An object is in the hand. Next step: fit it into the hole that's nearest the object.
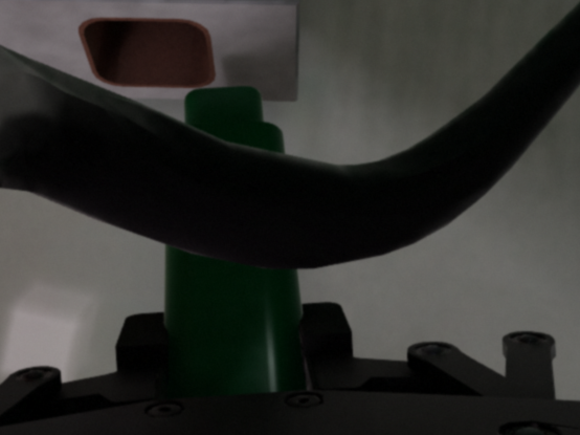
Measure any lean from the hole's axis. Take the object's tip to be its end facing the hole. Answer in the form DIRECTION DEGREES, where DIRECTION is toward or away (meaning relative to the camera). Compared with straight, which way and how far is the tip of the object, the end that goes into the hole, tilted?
away 15

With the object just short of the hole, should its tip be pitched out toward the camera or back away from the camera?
Out toward the camera

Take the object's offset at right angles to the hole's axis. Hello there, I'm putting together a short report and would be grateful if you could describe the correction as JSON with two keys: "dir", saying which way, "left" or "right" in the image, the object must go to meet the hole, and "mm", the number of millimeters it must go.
{"dir": "left", "mm": 17.2}

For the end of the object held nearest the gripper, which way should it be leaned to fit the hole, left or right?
left
